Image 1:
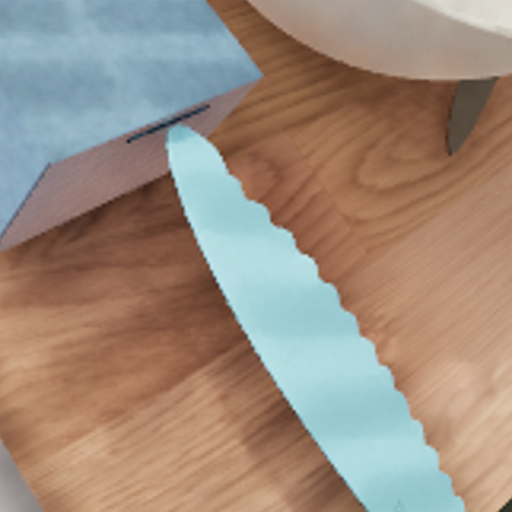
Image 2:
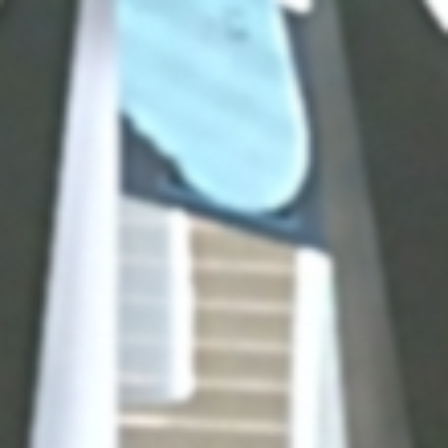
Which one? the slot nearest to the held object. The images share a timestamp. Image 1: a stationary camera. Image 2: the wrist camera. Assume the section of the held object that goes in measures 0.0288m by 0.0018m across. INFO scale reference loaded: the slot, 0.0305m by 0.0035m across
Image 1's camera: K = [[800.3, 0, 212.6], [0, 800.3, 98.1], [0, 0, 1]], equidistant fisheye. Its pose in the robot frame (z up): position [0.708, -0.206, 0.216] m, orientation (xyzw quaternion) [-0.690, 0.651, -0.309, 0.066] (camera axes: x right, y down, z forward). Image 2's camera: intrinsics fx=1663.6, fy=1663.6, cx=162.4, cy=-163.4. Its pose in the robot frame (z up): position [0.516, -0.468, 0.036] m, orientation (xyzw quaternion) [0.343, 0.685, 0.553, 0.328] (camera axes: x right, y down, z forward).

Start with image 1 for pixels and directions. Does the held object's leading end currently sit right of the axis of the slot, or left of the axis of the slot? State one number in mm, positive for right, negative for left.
-0.1
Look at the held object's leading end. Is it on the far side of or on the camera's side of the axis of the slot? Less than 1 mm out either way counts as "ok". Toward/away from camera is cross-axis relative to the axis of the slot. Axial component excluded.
ok
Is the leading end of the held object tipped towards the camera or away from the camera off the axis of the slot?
towards
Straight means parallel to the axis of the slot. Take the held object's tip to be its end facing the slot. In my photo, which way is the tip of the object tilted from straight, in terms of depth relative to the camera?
Toward the camera
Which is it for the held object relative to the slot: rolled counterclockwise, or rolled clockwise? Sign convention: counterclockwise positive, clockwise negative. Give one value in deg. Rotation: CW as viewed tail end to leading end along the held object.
-4
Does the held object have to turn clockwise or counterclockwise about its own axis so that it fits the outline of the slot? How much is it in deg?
4° counterclockwise
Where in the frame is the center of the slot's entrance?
[170, 122]
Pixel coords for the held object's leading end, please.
[173, 126]
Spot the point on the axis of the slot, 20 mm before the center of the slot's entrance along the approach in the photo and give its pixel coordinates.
[217, 186]
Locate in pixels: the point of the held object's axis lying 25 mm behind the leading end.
[224, 212]
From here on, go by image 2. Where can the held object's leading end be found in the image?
[229, 201]
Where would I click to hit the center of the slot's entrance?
[228, 201]
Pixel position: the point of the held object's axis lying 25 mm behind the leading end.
[225, 174]
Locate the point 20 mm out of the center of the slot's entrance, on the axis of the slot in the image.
[228, 205]
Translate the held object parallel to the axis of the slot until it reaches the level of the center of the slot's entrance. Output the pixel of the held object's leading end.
[229, 201]
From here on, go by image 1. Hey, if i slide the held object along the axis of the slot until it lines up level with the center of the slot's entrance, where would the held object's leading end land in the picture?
[170, 122]
